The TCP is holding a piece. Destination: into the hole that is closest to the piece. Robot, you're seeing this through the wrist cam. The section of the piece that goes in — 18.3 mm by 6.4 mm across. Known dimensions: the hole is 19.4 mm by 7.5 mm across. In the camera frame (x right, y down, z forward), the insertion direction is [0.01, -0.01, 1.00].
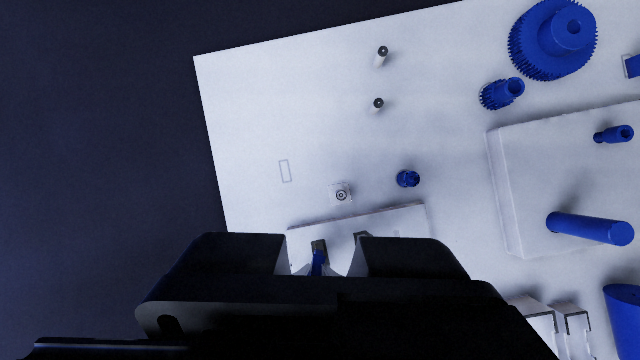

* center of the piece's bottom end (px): [316, 259]
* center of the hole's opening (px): [320, 254]
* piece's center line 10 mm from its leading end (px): [316, 267]
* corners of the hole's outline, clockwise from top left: [313, 243], [322, 242], [327, 265], [318, 267]
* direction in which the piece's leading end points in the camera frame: [0.01, -0.21, 0.98]
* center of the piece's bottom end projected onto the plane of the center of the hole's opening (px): [316, 257]
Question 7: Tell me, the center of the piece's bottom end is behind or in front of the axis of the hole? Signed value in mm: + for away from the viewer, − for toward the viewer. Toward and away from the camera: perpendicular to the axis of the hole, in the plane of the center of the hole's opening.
3
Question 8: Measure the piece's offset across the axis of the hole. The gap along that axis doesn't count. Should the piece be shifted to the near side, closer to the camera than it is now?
Yes
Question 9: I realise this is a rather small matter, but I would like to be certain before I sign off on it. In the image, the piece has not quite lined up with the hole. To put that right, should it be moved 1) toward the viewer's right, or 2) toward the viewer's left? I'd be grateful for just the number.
1
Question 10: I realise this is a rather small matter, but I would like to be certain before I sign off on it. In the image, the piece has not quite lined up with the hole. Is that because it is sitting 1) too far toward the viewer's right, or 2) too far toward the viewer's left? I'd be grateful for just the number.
2
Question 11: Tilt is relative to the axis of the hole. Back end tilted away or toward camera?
away
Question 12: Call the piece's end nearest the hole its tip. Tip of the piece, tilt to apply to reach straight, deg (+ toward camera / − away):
-11.7°
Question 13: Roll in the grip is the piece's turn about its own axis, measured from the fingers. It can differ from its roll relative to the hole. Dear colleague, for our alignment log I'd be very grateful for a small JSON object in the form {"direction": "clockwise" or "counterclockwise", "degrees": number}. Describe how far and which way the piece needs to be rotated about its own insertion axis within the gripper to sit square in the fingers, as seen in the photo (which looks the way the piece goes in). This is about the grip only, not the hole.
{"direction": "counterclockwise", "degrees": 12.4}
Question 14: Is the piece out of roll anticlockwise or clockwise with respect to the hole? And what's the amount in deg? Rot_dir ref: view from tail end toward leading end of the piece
25.3 deg clockwise
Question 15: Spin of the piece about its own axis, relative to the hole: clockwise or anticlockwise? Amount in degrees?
25.3 deg clockwise
